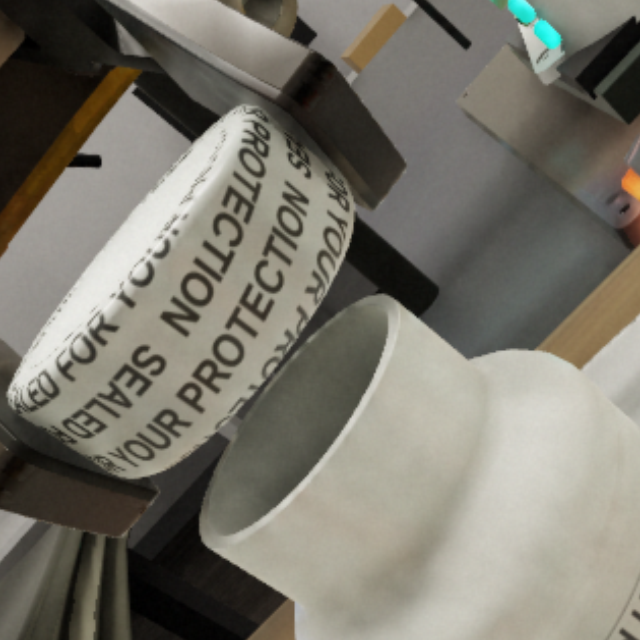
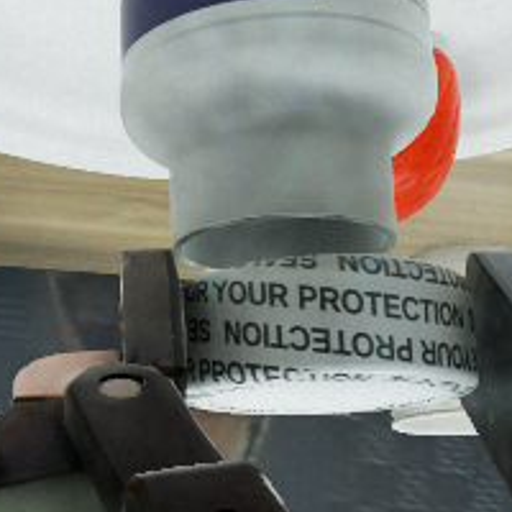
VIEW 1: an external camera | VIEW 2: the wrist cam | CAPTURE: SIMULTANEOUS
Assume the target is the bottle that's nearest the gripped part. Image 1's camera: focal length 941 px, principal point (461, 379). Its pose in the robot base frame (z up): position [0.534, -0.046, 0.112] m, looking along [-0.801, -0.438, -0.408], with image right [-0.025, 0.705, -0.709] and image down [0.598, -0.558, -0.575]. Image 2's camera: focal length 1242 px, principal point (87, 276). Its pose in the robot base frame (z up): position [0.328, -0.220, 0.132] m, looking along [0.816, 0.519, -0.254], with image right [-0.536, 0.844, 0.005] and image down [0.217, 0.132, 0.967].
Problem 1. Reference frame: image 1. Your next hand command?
Move the gripped part 4 mm toward the bottom of the picture and 8 mm nearer to the camera. Then slide it straight on.
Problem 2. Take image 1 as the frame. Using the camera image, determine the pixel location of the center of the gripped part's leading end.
(242, 333)
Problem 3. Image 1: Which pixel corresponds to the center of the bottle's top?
(294, 414)
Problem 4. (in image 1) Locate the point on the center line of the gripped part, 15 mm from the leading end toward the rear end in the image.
(127, 246)
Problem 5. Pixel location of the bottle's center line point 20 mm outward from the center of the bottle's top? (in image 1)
(132, 297)
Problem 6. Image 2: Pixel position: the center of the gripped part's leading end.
(318, 286)
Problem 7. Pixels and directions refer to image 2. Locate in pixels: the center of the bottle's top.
(283, 248)
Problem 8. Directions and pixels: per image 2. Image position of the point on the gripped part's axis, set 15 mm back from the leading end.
(324, 396)
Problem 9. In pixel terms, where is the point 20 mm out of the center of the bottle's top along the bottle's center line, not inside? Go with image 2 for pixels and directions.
(289, 385)
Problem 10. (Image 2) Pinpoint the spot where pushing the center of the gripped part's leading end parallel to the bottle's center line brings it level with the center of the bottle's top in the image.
(315, 231)
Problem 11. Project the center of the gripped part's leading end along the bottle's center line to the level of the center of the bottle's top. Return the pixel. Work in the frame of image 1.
(297, 374)
